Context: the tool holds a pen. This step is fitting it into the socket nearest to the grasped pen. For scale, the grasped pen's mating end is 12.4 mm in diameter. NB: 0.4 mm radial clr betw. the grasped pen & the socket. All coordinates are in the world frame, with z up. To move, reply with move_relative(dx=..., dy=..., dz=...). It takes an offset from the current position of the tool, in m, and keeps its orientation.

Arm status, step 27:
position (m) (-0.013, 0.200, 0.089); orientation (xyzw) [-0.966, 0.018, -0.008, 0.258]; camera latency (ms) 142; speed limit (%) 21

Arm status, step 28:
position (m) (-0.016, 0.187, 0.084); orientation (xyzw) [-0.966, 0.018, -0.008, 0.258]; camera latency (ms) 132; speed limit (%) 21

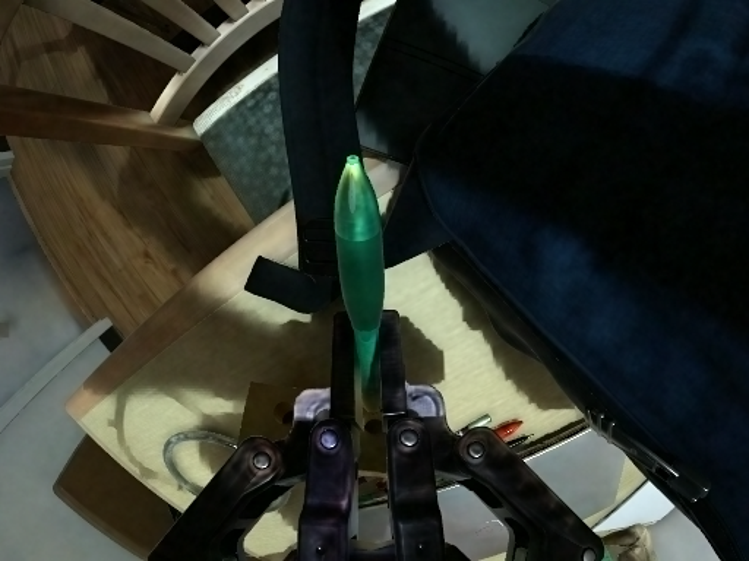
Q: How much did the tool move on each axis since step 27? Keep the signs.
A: (-0.003, -0.013, -0.005)
